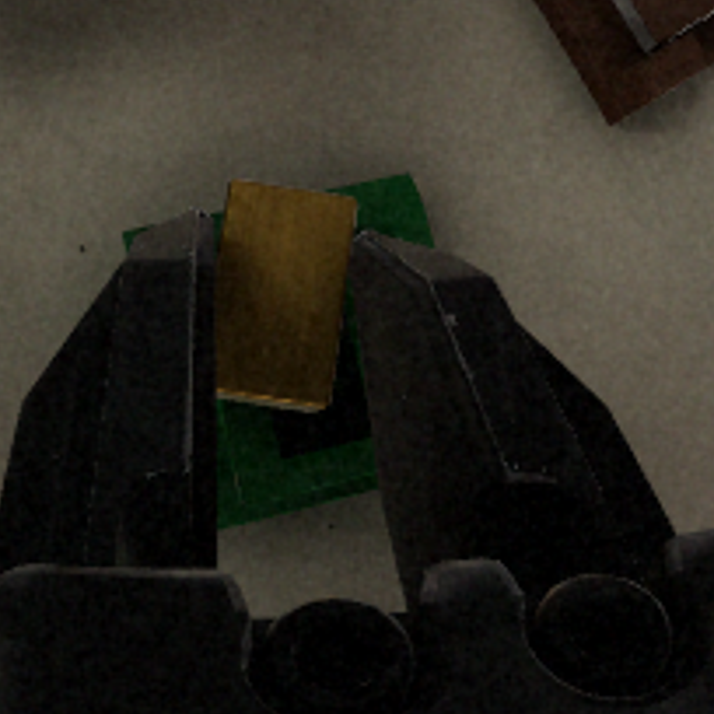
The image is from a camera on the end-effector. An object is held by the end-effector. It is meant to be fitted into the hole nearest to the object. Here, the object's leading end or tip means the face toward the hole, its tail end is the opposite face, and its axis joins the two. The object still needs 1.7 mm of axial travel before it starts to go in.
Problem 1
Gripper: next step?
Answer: Tilt the object's tail end 5° right and 3° toward the bottom of the picture, pivoting on its leading end. Twist it 22° counterclockwise, as seen from its tail end. Move the object 7 mm right and 7 mm toward the bottom of the picture. Then guide it straight in.
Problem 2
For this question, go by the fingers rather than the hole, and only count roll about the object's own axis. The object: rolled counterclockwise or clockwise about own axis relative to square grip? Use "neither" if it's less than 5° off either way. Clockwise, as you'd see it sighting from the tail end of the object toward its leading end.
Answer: Clockwise
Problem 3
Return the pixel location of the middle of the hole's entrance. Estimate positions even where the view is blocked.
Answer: [323, 359]
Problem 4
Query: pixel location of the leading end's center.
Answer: [271, 307]
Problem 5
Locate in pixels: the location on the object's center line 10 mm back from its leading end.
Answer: [276, 296]
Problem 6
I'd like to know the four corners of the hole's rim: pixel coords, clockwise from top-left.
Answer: [237, 274], [360, 247], [408, 440], [283, 474]
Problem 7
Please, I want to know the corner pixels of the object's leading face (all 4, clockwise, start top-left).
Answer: [228, 205], [344, 223], [316, 413], [195, 394]
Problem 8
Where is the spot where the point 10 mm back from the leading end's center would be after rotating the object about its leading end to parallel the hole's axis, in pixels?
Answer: [284, 299]
